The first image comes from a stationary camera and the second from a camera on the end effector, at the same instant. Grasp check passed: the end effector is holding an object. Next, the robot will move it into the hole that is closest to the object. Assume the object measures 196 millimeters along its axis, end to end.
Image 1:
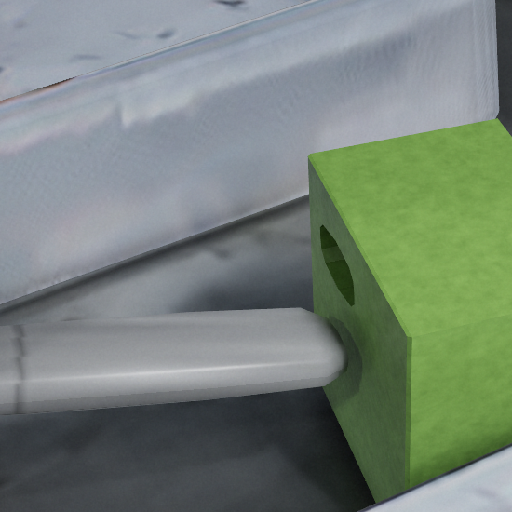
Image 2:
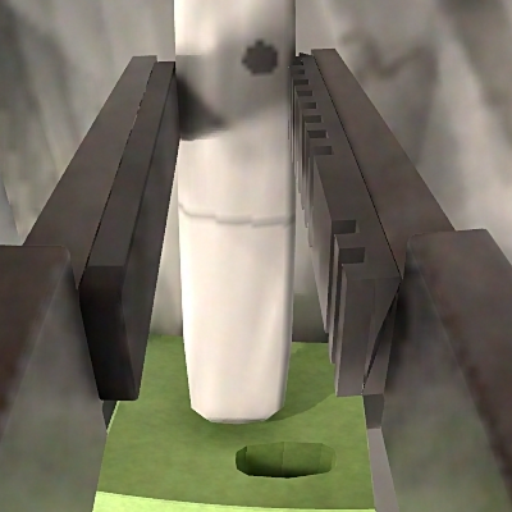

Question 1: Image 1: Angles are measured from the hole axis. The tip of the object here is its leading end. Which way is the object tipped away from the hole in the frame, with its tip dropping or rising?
dropping
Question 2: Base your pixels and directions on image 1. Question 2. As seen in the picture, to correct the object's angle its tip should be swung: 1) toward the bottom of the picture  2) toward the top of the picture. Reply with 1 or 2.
2
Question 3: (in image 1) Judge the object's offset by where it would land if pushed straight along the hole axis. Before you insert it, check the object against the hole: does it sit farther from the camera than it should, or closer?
Closer
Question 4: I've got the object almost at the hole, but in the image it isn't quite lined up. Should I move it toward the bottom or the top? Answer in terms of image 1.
top
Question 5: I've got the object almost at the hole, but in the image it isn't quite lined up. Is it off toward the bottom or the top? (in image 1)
bottom
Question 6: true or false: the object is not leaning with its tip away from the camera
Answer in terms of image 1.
false
